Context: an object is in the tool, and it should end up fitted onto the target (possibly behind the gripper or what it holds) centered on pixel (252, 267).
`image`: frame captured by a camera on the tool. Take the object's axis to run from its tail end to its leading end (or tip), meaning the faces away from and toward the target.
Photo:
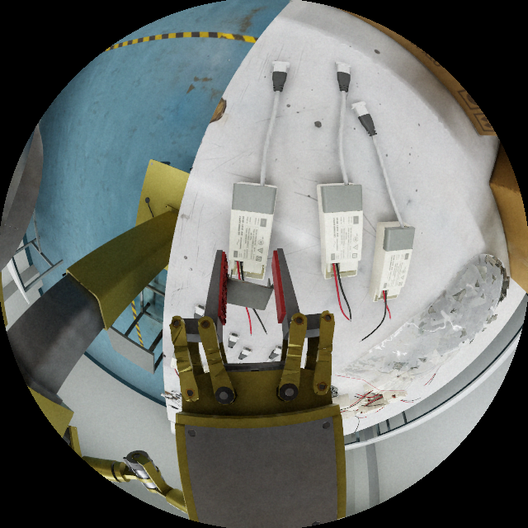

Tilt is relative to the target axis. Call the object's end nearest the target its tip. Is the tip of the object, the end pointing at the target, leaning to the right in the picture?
No
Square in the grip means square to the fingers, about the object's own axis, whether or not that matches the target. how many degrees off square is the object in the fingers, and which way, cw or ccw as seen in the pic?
17° cw
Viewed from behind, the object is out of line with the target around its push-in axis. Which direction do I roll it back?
Counterclockwise
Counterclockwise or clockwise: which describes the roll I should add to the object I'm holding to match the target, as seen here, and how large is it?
Counterclockwise, 11°.
